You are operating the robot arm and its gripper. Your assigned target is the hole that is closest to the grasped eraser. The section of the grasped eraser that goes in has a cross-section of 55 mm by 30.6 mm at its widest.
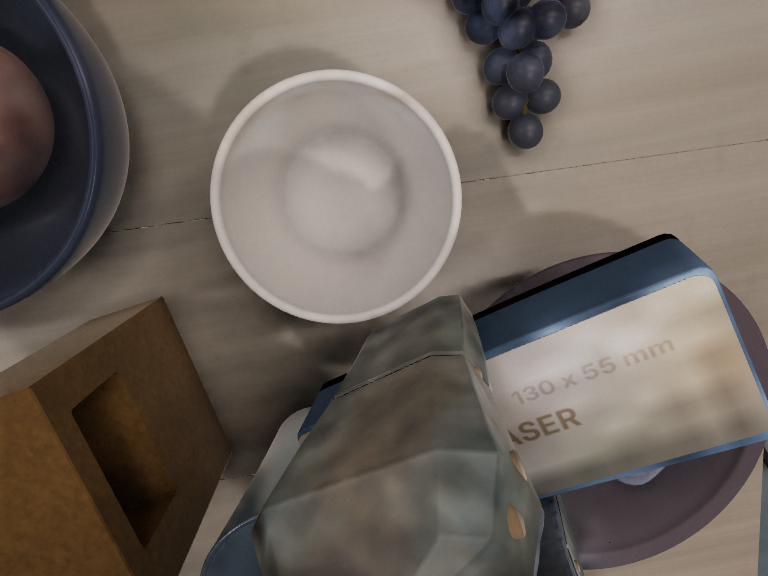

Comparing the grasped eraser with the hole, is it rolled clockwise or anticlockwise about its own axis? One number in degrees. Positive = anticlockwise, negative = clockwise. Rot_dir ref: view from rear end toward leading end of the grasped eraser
3
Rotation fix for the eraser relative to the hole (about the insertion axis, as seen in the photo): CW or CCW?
CW
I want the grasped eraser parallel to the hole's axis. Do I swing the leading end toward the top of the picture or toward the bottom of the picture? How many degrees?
up, 3°
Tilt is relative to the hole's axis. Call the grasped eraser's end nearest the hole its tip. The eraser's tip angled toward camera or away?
away
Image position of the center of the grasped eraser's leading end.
(346, 463)
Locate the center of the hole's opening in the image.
(130, 455)
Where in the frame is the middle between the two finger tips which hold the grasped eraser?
(467, 403)
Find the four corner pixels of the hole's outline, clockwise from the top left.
(70, 411), (117, 370), (177, 490), (144, 550)
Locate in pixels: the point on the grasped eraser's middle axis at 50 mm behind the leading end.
(466, 420)
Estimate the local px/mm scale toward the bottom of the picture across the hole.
2.7
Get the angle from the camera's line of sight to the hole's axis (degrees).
59°
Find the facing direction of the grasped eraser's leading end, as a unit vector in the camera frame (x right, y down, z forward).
[-0.84, 0.41, 0.35]
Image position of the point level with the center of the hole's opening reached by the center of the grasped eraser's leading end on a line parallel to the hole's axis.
(147, 527)
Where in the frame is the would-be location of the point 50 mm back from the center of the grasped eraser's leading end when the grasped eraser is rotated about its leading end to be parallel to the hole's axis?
(474, 422)
